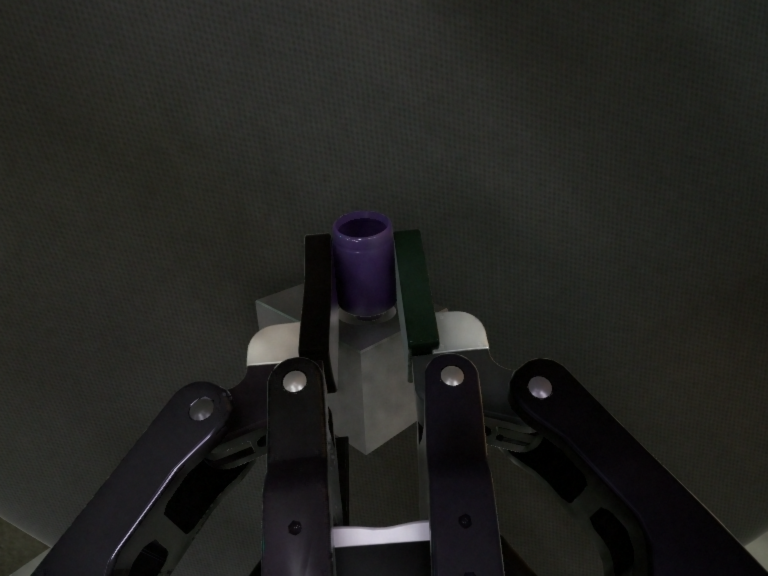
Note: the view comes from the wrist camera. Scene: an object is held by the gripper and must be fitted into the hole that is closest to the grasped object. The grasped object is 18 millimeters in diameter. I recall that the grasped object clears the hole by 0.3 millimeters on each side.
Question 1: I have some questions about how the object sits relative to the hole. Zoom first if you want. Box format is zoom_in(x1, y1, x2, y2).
zoom_in(270, 180, 460, 370)
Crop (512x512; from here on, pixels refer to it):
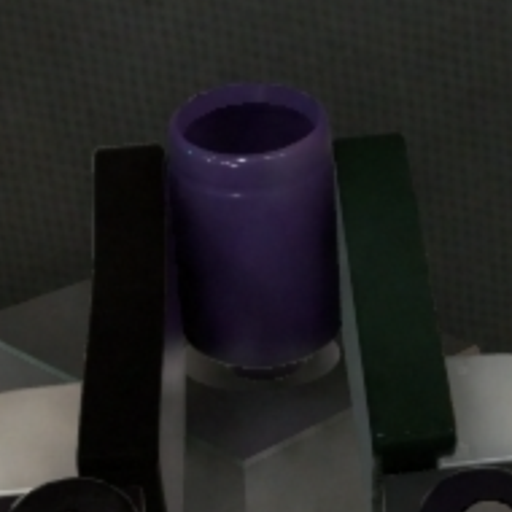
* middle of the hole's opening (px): (259, 355)
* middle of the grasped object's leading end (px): (265, 355)
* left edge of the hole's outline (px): (179, 359)
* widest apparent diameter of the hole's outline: 161 px
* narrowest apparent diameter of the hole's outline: 68 px
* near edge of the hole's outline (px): (261, 391)
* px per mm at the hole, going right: 8.7
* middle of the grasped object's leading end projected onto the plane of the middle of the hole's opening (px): (266, 383)
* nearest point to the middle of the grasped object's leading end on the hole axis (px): (258, 327)
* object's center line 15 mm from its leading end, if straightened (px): (259, 226)
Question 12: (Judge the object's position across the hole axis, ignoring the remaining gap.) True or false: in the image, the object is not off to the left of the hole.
True
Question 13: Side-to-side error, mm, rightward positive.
0.7 mm
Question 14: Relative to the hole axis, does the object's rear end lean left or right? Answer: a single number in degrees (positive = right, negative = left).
-1
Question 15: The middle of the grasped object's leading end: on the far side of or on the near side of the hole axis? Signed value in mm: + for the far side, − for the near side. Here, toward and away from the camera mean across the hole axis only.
-7.5
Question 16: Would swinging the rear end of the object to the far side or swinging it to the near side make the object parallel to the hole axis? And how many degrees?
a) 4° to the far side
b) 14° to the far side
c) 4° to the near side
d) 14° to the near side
b
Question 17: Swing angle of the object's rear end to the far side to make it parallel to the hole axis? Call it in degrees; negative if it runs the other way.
14
